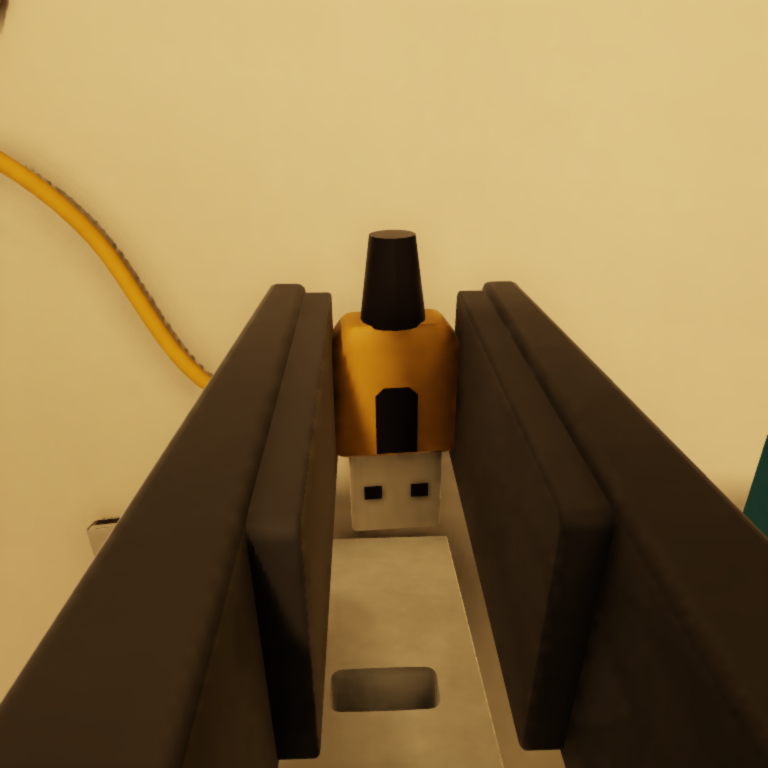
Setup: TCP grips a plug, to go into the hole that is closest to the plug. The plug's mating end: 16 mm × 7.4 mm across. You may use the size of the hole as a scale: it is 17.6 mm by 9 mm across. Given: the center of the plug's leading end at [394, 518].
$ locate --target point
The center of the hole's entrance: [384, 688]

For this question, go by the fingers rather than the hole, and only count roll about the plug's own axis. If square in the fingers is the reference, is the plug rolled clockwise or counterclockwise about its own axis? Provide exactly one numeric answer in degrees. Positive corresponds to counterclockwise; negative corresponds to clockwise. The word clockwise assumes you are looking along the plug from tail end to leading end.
3

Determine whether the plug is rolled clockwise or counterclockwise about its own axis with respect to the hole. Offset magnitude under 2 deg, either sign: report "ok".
counterclockwise

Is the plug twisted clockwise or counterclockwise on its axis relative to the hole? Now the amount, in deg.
3 deg counterclockwise

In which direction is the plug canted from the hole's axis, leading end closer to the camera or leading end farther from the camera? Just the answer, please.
farther

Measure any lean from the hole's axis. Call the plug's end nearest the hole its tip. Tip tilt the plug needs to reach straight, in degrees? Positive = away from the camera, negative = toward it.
-9°

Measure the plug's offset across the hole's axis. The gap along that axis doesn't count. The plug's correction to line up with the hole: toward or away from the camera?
Away

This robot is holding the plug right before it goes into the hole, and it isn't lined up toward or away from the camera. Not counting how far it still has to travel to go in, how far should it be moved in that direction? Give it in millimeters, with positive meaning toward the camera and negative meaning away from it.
-4.4 mm

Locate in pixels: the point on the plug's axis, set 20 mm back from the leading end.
[393, 388]

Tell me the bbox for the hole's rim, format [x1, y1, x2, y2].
[328, 665, 441, 712]

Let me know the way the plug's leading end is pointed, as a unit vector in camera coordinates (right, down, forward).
[0.02, 0.91, 0.42]

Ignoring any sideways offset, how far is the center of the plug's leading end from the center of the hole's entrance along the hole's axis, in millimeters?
33.1 mm

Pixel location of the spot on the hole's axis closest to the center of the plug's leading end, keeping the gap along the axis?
[380, 503]

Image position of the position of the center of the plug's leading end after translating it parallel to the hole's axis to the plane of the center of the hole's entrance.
[397, 710]

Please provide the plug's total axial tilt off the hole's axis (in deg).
9
